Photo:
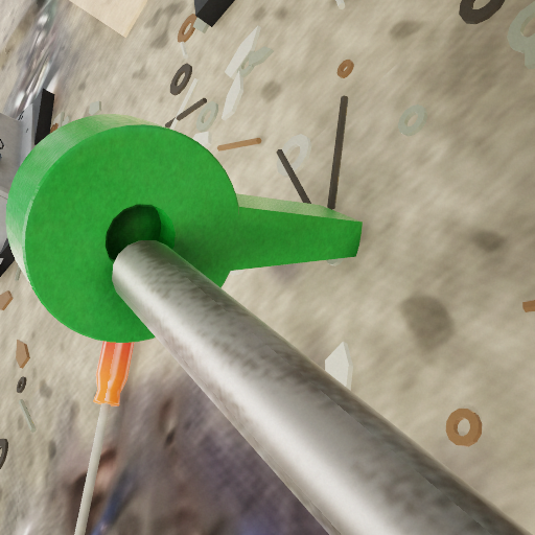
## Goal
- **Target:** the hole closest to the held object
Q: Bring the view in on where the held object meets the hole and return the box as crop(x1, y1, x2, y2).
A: crop(50, 130, 290, 370)
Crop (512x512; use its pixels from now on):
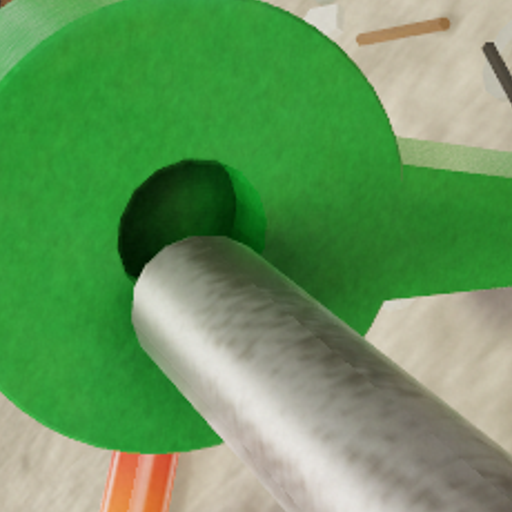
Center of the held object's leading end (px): x=196, y=298
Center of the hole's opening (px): x=194, y=234
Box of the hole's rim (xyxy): [118, 159, 265, 307]
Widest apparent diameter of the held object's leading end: 140 px
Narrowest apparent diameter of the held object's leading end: 121 px
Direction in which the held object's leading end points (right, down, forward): [-0.50, -0.32, 0.80]
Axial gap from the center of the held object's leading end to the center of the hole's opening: 0.8 mm
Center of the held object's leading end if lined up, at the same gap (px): x=195, y=235
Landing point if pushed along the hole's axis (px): x=194, y=297
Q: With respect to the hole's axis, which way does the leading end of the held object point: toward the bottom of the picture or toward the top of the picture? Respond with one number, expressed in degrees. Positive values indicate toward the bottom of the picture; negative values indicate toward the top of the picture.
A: -1
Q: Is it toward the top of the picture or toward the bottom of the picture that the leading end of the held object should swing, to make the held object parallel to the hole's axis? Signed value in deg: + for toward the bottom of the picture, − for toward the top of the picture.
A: 1
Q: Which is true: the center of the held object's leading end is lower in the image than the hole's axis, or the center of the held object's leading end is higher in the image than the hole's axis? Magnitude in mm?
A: Lower, 9.9 mm
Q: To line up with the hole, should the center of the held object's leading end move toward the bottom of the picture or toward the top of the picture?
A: Up
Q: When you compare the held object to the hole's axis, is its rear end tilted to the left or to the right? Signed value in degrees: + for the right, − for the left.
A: 0
